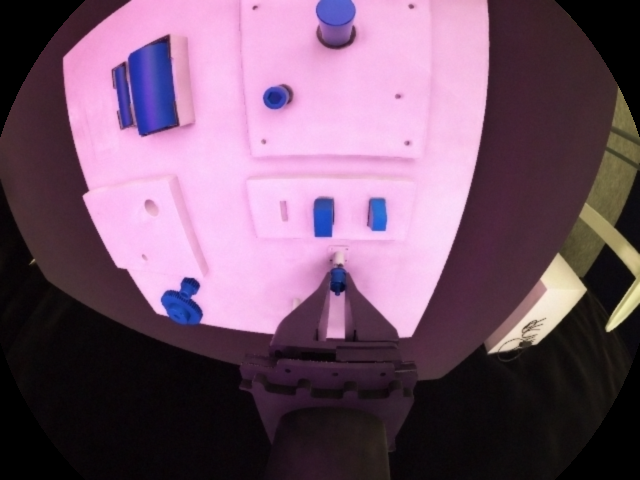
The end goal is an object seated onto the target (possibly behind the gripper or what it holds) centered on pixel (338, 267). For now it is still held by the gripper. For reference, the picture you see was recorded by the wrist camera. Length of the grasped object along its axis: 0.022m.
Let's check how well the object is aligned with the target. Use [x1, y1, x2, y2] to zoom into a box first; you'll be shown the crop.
[310, 240, 410, 340]
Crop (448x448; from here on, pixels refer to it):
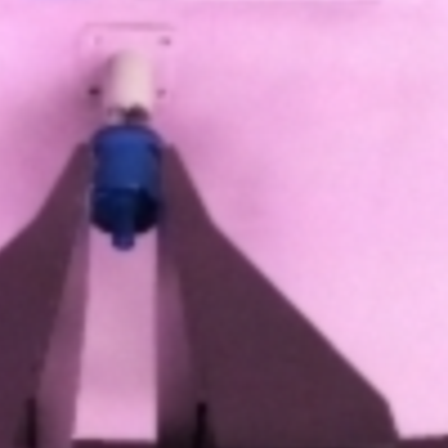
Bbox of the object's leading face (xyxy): [86, 120, 166, 178]

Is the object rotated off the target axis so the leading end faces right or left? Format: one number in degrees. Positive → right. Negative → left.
1
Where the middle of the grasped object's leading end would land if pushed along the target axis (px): (126,138)
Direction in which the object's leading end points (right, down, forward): [0.08, -0.59, 0.80]
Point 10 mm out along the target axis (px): (126,161)

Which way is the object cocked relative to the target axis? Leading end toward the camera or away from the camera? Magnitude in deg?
Toward, 1°
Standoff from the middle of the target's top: 3 mm

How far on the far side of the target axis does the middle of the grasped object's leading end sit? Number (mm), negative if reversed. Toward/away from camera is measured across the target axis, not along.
4
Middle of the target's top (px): (127,121)
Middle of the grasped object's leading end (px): (126,150)
